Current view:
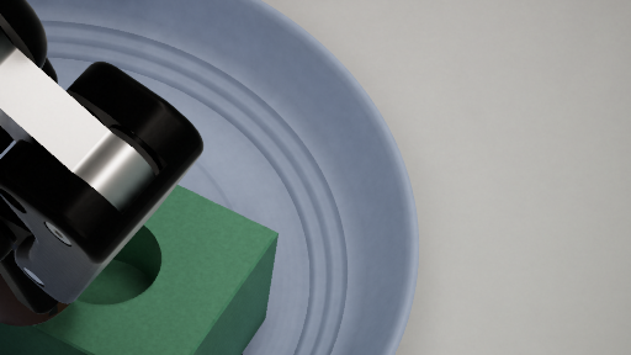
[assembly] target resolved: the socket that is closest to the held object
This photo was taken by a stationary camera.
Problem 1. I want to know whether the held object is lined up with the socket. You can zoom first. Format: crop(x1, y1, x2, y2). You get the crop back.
crop(0, 75, 280, 355)
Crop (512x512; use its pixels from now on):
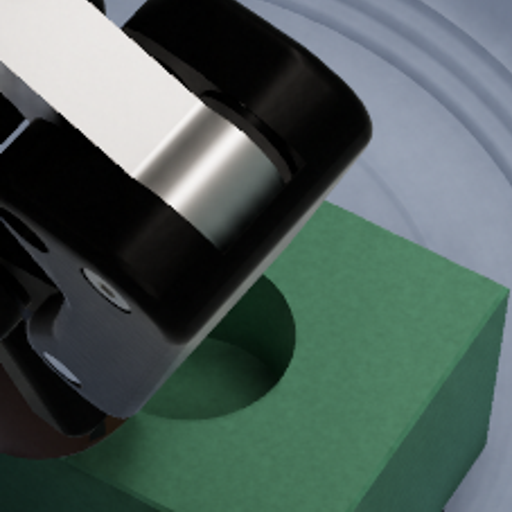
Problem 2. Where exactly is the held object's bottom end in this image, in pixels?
[56, 374]
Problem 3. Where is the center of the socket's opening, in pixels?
[189, 333]
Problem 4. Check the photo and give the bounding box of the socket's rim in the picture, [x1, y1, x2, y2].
[81, 250, 295, 420]
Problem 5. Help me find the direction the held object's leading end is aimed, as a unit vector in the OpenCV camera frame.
[0.10, 0.51, 0.85]
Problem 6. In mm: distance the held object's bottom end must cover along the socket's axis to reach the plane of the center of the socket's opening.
5.2 mm
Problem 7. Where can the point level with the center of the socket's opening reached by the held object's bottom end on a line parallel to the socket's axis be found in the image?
[57, 398]
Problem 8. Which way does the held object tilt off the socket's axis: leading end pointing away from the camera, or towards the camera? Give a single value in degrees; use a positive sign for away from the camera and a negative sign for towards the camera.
8
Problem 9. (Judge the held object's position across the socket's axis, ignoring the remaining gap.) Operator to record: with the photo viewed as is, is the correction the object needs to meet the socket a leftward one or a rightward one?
Rightward
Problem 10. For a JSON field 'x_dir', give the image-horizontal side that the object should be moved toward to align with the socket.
right
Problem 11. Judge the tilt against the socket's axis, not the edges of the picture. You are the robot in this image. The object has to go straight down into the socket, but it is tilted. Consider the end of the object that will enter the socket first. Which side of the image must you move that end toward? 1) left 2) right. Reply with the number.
1
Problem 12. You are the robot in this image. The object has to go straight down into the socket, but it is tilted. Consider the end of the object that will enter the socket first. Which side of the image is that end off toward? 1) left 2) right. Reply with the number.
2
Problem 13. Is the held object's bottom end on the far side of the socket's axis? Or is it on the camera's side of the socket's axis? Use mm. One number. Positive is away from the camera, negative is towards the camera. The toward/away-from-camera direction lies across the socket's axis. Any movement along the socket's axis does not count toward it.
-10.2
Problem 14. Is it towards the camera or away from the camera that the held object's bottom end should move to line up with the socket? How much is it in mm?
10.2 mm away
